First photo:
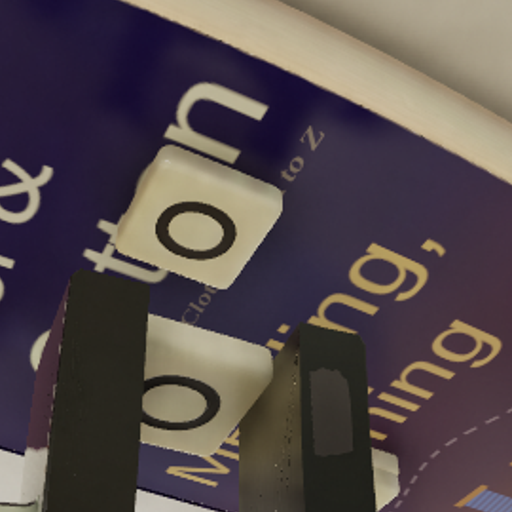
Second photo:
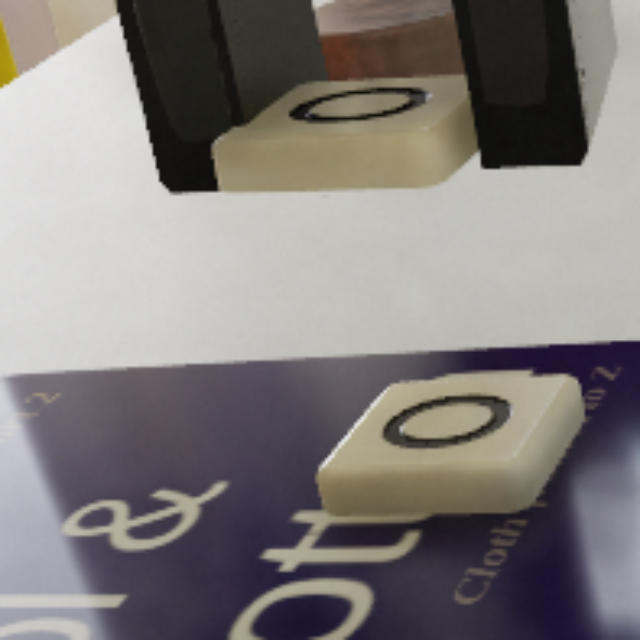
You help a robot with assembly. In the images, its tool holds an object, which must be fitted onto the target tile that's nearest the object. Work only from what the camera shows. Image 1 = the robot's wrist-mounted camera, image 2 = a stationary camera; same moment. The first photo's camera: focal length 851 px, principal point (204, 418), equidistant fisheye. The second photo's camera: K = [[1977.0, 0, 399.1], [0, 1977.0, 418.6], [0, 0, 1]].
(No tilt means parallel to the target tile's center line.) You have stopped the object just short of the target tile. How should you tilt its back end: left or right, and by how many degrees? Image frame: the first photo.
Left, 4.3°
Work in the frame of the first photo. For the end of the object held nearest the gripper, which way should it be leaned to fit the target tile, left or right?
left
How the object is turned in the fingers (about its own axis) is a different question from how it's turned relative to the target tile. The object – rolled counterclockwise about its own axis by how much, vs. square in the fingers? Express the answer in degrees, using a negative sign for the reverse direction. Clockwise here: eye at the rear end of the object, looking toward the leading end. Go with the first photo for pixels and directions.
-5.3
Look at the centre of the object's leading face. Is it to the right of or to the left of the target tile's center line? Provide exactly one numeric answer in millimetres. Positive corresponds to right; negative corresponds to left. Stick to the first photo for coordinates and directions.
-1.7
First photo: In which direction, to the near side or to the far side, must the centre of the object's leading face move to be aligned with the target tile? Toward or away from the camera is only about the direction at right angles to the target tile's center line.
Near side
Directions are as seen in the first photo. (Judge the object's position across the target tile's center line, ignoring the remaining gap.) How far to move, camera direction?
2.7 mm toward the camera.
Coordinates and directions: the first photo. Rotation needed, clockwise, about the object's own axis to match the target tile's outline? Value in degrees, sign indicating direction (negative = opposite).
0.5
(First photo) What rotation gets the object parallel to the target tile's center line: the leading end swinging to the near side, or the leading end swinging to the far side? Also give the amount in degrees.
Near side, 0.8°
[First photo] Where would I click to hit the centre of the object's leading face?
(173, 377)
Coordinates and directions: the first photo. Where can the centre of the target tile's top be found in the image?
(196, 231)
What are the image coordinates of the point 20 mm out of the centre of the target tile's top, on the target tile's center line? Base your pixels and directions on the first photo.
(189, 332)
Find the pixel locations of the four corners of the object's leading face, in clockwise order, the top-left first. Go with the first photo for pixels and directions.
(129, 306), (276, 349), (210, 435), (77, 403)
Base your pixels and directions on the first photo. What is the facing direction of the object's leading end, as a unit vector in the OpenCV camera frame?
[-0.04, -0.79, 0.61]
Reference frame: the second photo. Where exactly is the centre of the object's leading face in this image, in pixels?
(368, 157)
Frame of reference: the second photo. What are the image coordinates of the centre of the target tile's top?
(448, 420)
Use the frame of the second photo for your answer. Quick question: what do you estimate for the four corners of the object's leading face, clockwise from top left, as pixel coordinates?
(212, 195), (306, 129), (515, 121), (439, 189)
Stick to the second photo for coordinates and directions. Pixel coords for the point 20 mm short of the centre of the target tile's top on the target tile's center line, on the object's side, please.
(401, 204)
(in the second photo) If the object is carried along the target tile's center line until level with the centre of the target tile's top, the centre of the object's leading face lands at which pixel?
(430, 436)
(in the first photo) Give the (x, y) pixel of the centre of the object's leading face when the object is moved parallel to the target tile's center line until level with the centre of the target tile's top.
(183, 244)
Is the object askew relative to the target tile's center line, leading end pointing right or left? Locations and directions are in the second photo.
Left
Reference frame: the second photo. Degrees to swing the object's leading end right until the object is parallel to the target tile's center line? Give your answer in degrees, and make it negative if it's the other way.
4.4
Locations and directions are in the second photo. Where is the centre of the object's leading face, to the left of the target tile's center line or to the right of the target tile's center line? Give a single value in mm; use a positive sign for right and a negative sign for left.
-1.8
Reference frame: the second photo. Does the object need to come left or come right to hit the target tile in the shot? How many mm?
Right, 1.8 mm
